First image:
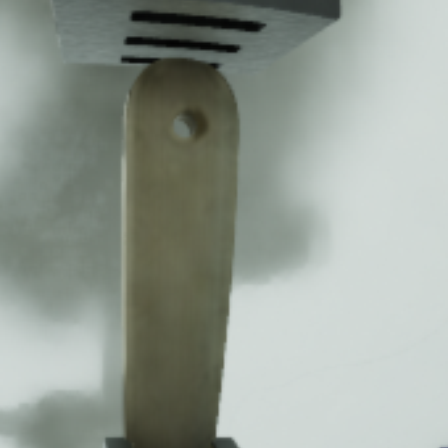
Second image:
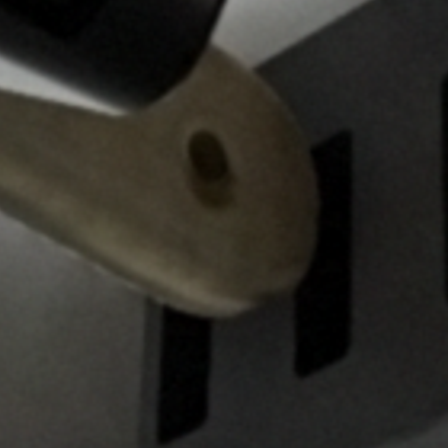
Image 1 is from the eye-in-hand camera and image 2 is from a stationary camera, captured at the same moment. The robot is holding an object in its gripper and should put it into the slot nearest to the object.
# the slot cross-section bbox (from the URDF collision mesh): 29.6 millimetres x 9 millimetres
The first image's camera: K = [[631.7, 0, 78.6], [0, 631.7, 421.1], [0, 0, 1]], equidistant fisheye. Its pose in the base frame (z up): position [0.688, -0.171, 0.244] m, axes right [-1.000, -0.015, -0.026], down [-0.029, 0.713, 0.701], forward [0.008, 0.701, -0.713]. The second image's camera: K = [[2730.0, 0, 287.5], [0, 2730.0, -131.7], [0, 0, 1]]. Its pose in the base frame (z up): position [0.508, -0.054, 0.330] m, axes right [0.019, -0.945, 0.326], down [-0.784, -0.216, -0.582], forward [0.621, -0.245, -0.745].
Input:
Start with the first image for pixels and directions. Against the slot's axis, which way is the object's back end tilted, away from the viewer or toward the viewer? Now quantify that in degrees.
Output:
toward, 4°
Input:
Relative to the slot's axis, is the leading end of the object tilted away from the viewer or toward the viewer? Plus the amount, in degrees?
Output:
away, 4°
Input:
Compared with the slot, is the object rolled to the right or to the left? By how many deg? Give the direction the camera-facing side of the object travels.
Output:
right, 4°
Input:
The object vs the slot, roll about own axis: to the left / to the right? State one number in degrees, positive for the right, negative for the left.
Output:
4
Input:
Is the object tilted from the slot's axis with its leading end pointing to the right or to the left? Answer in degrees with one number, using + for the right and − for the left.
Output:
-1
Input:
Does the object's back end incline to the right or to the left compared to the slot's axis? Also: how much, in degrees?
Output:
right, 1°
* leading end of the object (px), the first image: (182, 60)
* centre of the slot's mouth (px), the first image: (182, 44)
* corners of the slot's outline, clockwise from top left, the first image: (125, 36), (243, 46), (235, 53), (123, 44)
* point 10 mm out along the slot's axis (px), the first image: (181, 80)
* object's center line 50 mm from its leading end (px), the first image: (178, 250)
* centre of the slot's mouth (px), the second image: (323, 251)
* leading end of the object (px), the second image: (295, 234)
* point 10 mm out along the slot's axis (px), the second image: (258, 218)
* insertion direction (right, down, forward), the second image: [0.73, 0.44, 0.53]
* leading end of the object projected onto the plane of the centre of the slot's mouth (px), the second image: (325, 249)
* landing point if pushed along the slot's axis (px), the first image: (182, 43)
